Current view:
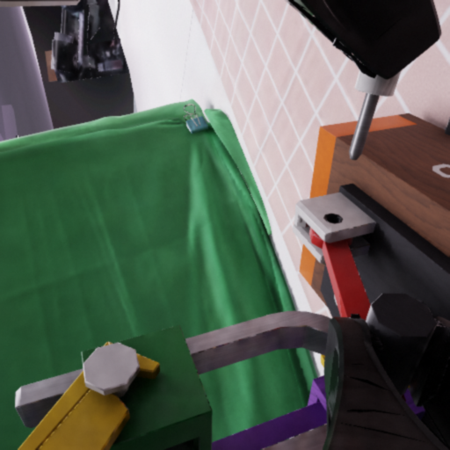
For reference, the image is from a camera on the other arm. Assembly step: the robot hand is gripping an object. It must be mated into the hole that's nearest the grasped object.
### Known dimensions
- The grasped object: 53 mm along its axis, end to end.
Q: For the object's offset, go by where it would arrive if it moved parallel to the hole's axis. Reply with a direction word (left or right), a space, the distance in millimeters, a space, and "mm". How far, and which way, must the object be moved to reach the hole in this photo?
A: left 3 mm
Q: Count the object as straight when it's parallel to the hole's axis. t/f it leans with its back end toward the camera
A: false
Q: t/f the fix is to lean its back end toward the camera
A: true
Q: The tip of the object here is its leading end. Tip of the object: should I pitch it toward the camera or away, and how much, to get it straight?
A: Away, 10°
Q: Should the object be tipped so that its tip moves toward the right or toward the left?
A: Its tip should move toward the right.
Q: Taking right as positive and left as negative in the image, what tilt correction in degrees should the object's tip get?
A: 5°
